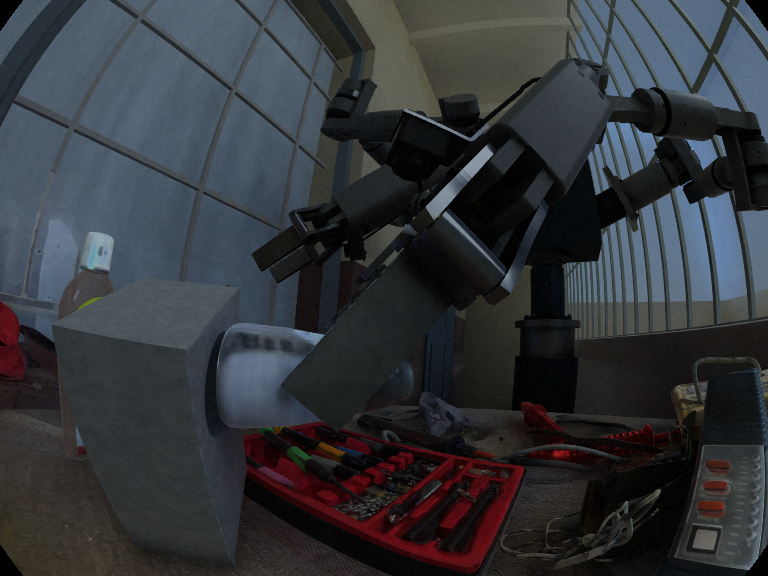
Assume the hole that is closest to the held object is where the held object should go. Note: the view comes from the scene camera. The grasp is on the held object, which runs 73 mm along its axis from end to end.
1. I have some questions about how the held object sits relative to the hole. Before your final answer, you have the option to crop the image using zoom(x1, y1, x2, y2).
zoom(180, 210, 470, 500)
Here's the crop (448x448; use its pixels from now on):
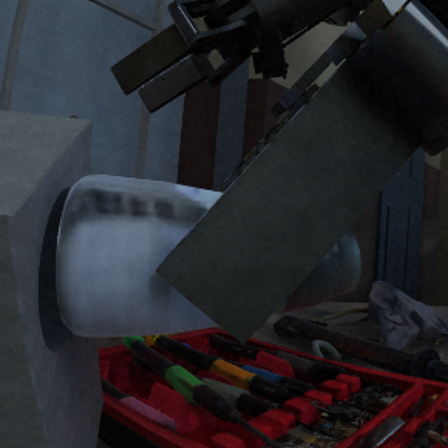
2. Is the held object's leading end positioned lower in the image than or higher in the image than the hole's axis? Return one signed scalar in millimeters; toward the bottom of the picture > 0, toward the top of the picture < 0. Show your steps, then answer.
Leading end at x=74, y=253, hole at x=62, y=269
Gap along the axis ≈ 2.9 mm
Pushed straight in, it lands at x=63, y=251
Its miss has a component of 17.2 px toward the top of the picture
Scale that way ≈ 3.95 px/mm
Offset = 17.2 / 3.95 = 4.4 mm
Answer: -4.4
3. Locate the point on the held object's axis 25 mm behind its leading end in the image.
x=171, y=261
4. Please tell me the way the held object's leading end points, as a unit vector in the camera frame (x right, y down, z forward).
[-0.96, -0.08, -0.25]
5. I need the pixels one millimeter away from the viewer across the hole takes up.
0.9
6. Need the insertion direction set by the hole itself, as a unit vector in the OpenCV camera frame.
[-0.96, -0.10, -0.25]
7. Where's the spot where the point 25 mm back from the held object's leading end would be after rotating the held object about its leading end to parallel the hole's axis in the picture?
x=171, y=262
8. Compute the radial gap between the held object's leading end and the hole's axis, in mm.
4.4
